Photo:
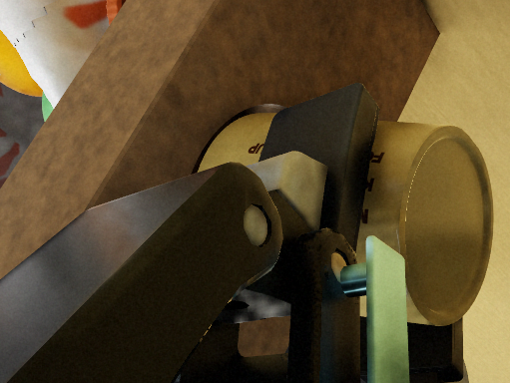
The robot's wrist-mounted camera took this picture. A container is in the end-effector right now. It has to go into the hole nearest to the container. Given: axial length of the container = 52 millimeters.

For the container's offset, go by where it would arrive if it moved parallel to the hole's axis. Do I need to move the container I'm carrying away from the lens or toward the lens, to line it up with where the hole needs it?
I need to move it away from the lens.

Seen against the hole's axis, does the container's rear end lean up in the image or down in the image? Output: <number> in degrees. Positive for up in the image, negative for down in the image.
+10

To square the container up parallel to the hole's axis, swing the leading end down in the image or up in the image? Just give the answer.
up

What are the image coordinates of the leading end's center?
(262, 206)

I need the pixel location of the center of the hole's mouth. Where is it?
(261, 203)

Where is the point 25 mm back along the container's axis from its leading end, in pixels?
(341, 211)

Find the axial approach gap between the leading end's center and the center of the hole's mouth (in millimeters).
6.6

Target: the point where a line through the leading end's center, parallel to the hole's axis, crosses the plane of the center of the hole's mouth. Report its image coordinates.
(245, 201)

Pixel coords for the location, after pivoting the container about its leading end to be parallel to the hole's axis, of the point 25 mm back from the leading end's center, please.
(339, 230)
